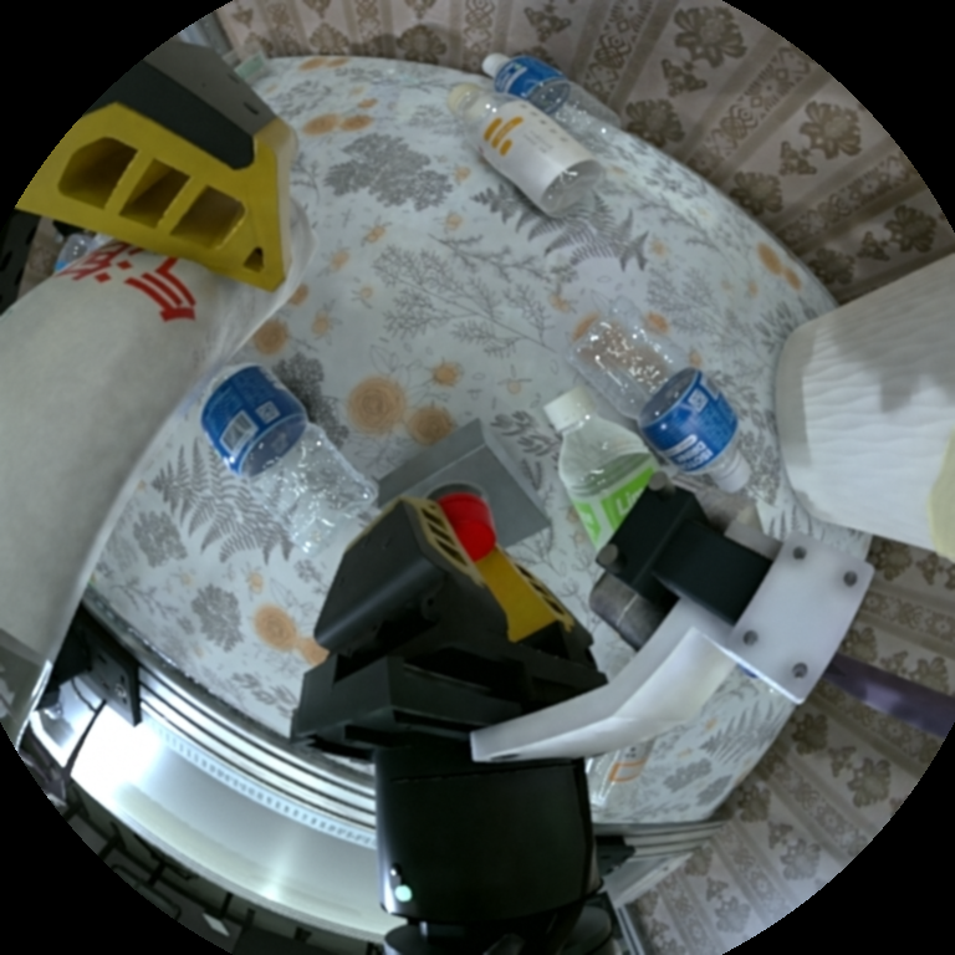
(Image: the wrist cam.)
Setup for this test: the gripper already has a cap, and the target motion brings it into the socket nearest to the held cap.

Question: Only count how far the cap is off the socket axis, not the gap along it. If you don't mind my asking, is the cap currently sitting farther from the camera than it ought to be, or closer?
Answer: closer
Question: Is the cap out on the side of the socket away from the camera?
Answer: No
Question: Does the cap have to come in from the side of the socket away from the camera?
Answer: No
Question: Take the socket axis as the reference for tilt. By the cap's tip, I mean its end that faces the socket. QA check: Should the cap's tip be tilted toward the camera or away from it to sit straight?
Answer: The tip should be tilted 4° toward the camera.
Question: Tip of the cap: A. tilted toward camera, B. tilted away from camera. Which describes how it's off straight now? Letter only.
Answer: B
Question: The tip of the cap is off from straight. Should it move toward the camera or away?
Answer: toward
